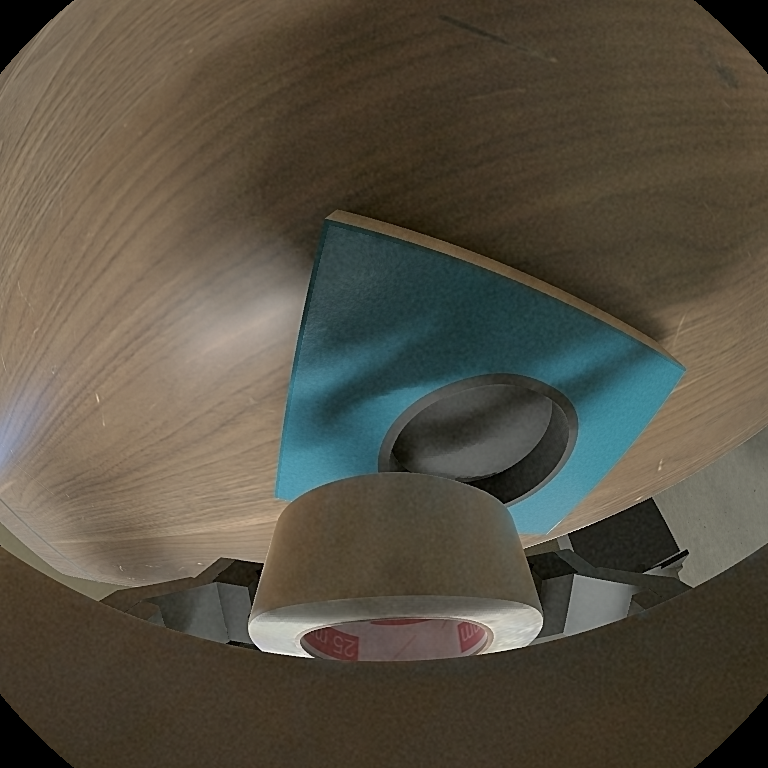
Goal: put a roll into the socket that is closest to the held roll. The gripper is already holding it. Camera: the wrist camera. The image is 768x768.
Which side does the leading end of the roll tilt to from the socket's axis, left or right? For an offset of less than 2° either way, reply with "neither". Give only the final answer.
neither
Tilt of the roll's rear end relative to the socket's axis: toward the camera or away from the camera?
Toward
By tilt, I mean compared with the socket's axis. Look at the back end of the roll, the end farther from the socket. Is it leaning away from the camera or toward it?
Toward it
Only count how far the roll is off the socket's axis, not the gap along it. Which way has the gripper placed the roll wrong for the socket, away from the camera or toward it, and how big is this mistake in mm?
Toward the camera, 10.2 mm.
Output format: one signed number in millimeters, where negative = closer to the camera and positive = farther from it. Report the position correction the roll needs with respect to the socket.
10.2
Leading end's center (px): (394, 558)
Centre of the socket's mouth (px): (482, 461)
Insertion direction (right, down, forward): [-0.01, -0.57, 0.82]
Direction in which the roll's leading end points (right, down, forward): [0.00, -0.46, 0.89]
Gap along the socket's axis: 38.8 mm
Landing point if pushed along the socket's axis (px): (391, 458)
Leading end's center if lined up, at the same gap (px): (507, 554)
